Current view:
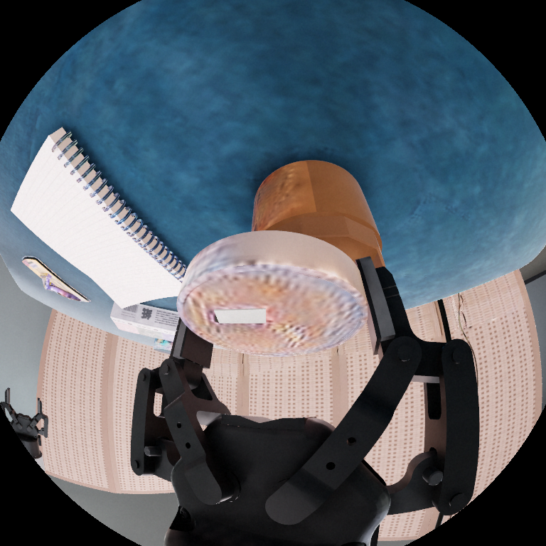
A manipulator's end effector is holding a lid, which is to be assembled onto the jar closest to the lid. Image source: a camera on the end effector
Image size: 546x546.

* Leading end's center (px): (273, 300)
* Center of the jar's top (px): (319, 278)
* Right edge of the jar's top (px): (382, 274)
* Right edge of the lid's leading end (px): (360, 295)
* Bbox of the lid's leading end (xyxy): [185, 229, 362, 335]
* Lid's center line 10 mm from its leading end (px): (272, 319)
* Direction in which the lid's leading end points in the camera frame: [0.04, -0.76, 0.64]
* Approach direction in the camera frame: [0.01, -0.86, 0.51]
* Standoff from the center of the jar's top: 18 mm
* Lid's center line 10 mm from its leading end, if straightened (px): (272, 320)
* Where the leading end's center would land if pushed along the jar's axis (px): (273, 268)
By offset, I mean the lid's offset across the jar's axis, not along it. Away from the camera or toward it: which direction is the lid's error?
Toward the camera.
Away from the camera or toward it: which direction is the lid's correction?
Away from the camera.
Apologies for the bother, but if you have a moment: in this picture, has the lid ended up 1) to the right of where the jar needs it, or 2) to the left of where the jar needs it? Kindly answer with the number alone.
2
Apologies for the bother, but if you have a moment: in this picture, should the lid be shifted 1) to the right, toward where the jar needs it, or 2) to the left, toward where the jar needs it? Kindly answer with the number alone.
1
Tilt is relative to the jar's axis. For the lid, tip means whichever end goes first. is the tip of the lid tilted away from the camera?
yes
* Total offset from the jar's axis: 27 mm
